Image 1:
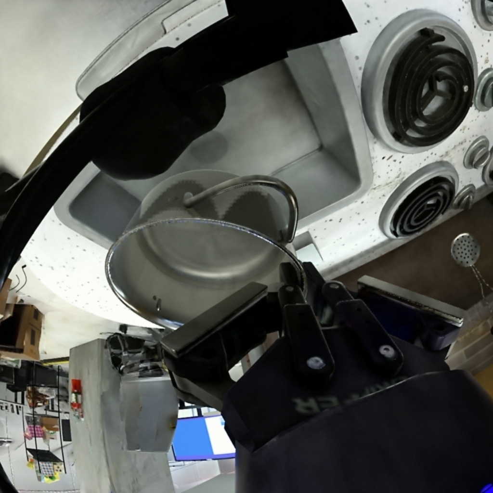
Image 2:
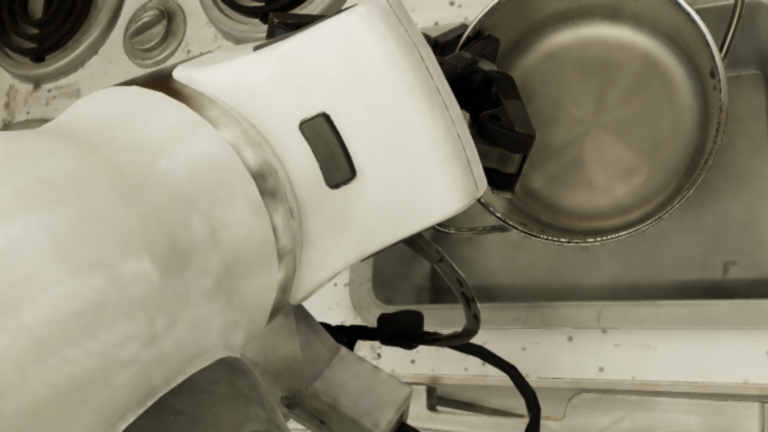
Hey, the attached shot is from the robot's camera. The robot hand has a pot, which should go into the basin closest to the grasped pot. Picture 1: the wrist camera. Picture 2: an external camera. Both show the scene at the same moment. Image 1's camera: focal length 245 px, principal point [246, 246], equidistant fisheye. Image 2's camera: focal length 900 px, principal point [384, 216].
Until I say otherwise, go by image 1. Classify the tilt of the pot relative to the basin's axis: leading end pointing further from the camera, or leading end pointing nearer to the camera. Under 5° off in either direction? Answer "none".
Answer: Further

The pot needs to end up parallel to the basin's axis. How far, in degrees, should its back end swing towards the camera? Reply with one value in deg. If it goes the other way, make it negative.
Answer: -8

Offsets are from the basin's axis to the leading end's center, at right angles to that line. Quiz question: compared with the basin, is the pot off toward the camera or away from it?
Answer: Away from it

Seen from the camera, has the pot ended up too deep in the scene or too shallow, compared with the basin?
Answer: Too deep

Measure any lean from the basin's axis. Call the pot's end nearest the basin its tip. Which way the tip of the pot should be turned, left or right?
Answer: It should be turned to the left.
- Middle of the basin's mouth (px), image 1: [220, 193]
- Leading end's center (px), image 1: [212, 230]
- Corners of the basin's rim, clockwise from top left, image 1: [62, 212], [312, 27], [362, 188], [181, 280]
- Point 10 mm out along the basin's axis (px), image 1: [222, 201]
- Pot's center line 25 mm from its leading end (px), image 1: [208, 254]
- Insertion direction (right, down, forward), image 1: [-0.20, -0.79, 0.58]
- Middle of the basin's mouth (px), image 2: [564, 159]
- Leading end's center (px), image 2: [590, 124]
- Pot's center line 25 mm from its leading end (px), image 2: [585, 117]
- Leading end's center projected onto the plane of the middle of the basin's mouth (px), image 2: [599, 138]
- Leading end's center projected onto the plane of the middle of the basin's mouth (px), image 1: [209, 211]

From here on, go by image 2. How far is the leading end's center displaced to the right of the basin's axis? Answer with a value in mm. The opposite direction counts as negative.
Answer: 19.6

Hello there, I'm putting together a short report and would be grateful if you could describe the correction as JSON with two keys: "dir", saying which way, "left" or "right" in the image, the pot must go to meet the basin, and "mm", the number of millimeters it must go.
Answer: {"dir": "left", "mm": 19.6}
